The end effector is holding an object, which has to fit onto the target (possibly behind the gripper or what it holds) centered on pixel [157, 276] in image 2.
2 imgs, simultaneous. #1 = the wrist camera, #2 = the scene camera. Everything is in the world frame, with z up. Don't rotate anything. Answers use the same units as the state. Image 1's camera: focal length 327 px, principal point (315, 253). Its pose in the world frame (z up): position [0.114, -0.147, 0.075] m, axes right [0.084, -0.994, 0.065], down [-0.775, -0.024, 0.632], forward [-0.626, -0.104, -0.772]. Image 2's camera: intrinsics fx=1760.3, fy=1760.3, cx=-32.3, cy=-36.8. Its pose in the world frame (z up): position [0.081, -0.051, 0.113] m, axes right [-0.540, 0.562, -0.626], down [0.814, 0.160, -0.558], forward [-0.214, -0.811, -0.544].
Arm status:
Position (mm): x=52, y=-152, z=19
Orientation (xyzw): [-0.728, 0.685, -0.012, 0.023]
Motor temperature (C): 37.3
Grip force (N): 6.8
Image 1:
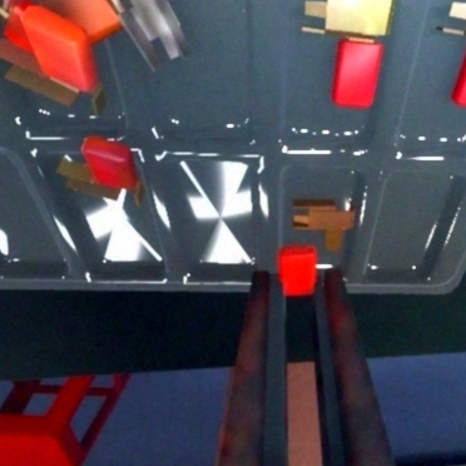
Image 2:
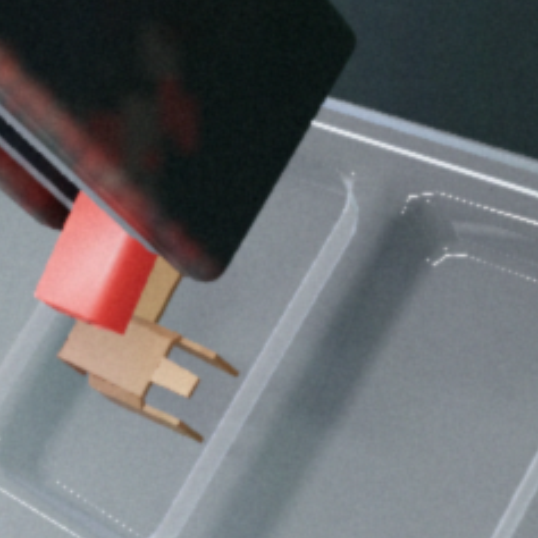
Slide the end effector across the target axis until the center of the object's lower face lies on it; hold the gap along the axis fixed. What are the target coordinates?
x=50, y=-162, z=19
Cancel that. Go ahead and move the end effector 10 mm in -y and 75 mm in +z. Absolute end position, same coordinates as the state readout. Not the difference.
x=52, y=-162, z=94
